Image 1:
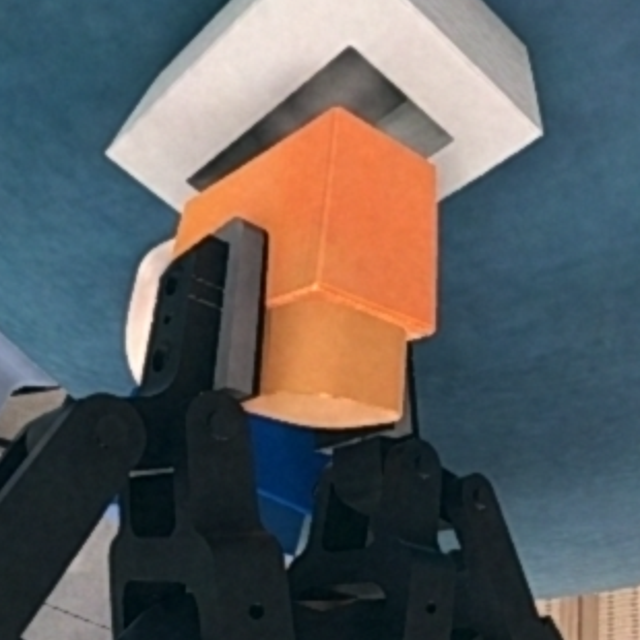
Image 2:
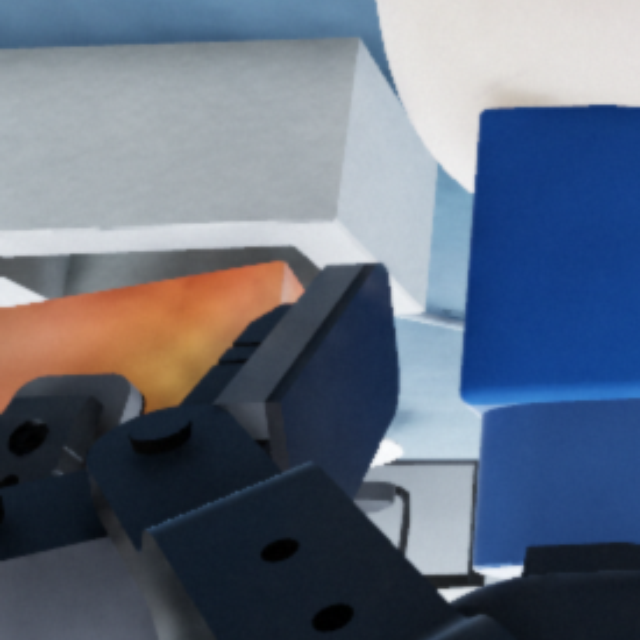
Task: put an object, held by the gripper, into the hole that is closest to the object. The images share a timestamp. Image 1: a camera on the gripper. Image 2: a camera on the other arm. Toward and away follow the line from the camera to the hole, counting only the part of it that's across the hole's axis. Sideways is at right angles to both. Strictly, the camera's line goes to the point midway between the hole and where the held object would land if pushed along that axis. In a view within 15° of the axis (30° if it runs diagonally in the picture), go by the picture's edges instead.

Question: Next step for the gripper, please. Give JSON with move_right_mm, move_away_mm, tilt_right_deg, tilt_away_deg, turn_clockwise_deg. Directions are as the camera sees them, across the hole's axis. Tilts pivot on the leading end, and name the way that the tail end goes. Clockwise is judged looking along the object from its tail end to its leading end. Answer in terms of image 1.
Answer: {"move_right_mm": 0.6, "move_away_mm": 0.2, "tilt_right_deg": -7, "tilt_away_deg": -14, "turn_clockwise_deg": 0}
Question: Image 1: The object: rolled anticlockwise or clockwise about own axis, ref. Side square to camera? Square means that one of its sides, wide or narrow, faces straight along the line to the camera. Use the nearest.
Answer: clockwise
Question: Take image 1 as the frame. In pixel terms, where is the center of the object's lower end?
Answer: (299, 188)
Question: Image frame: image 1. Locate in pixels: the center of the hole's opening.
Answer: (309, 164)
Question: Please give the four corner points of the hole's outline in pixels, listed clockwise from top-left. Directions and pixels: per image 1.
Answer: (184, 181), (350, 44), (455, 139), (278, 251)
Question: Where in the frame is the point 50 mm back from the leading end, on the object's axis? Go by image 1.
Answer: (269, 387)
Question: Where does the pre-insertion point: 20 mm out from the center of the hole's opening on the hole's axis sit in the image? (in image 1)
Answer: (293, 219)
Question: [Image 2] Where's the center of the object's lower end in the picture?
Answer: (162, 320)
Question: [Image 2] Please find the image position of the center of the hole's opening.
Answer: (168, 276)
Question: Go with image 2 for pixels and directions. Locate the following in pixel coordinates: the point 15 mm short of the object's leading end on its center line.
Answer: (151, 385)
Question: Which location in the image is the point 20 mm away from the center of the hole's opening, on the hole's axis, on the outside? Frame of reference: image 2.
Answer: (150, 368)
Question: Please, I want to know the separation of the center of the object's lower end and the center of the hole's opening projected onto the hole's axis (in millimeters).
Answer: 9.7 mm
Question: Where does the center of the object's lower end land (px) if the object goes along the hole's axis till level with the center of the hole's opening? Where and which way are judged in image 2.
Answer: (170, 277)
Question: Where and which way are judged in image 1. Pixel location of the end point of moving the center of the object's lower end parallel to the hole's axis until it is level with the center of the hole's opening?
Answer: (307, 163)
